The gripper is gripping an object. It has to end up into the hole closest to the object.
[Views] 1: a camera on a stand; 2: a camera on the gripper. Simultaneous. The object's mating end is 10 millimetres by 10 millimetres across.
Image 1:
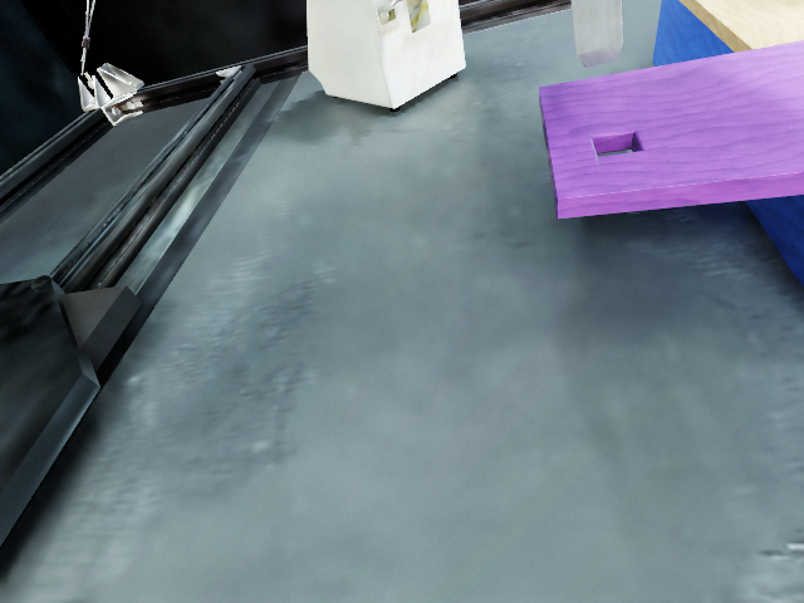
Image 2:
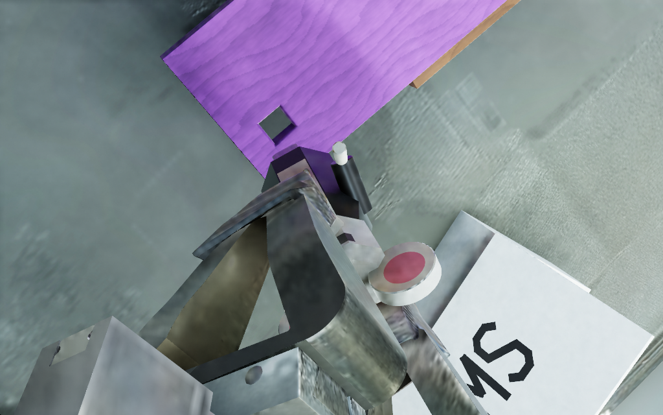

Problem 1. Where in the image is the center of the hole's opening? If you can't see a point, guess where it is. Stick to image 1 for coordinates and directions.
(616, 142)

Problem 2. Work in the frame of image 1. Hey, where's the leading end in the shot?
(601, 58)

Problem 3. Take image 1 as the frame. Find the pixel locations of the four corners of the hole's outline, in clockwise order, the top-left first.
(591, 136), (634, 129), (643, 149), (597, 155)

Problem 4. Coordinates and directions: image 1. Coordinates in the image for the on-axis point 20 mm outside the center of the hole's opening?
(624, 68)

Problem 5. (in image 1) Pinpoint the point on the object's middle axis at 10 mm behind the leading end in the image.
(597, 14)

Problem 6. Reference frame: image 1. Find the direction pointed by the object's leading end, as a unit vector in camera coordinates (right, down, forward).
[0.37, 0.68, 0.63]

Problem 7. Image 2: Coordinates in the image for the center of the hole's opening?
(278, 125)

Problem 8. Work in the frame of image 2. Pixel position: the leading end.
(287, 156)

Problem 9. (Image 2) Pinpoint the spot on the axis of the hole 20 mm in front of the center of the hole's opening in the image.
(294, 139)

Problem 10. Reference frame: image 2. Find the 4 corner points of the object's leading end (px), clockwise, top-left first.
(273, 152), (292, 142), (302, 159), (283, 170)

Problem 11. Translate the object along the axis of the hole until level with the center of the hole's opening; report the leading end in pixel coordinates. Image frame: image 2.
(268, 138)

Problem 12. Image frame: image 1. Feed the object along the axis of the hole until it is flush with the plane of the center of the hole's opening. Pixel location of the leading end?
(594, 148)

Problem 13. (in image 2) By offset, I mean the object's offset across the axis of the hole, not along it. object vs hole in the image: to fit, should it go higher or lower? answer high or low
high

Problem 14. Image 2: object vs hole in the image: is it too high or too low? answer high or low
low

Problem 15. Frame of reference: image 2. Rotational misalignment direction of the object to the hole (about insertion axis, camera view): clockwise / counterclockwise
clockwise

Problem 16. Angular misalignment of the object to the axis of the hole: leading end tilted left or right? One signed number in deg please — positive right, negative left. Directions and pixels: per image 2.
7

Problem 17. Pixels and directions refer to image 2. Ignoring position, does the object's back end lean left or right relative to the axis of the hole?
left

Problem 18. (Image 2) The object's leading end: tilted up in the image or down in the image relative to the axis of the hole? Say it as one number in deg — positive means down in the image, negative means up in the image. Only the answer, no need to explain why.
-4

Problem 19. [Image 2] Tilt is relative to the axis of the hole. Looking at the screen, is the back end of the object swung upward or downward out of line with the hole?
downward
